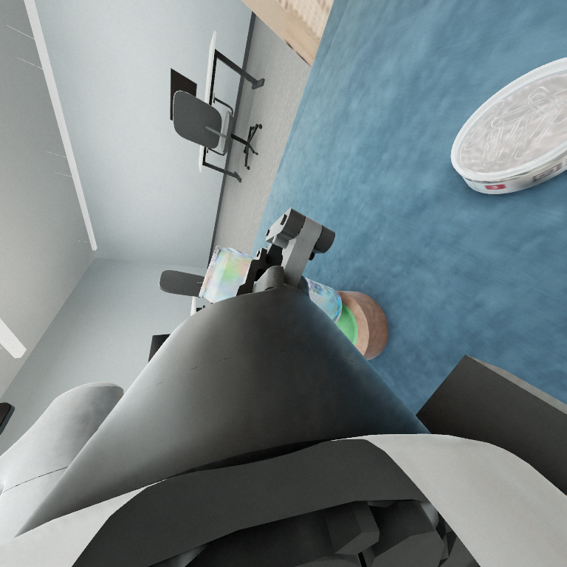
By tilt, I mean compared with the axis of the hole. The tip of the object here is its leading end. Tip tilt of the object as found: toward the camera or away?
As found, the tip is tilted 3° toward the camera.
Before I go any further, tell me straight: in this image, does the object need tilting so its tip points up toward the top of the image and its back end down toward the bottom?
Yes
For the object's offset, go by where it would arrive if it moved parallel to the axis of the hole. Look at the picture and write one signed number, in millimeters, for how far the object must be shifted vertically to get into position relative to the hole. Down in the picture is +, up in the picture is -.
+22.9 mm
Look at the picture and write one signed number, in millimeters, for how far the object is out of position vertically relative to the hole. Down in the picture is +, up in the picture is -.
-22.9 mm
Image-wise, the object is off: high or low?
High
